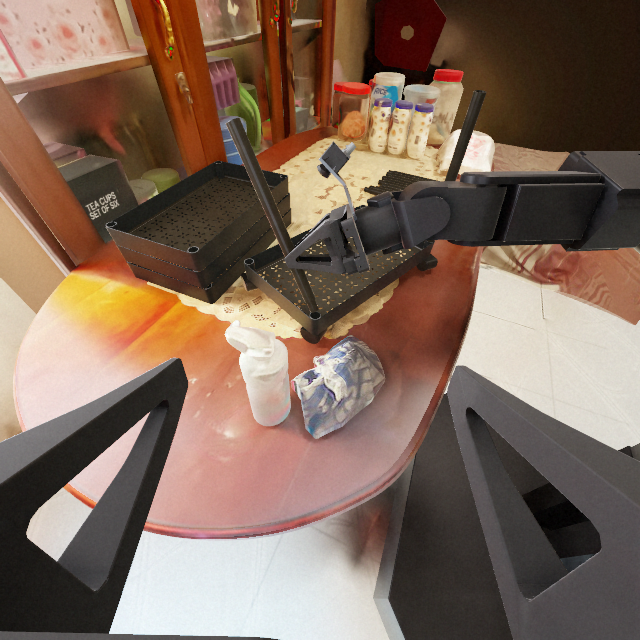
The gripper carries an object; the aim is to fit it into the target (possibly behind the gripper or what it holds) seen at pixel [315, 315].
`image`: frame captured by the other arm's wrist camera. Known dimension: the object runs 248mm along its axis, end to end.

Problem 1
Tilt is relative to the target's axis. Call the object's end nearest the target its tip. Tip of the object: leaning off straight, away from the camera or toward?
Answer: Toward
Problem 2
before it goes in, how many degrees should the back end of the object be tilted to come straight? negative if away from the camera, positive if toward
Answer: +19°
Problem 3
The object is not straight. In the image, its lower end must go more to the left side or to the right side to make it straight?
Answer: left
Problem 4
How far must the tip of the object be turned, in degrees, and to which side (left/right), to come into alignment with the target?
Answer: 22 degrees, left
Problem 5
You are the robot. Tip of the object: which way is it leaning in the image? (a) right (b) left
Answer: a
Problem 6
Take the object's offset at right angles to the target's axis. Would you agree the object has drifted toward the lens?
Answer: No
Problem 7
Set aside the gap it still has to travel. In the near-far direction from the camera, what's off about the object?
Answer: It's too far from the camera.
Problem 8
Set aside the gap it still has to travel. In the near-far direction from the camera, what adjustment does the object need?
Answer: Move it nearer the camera.
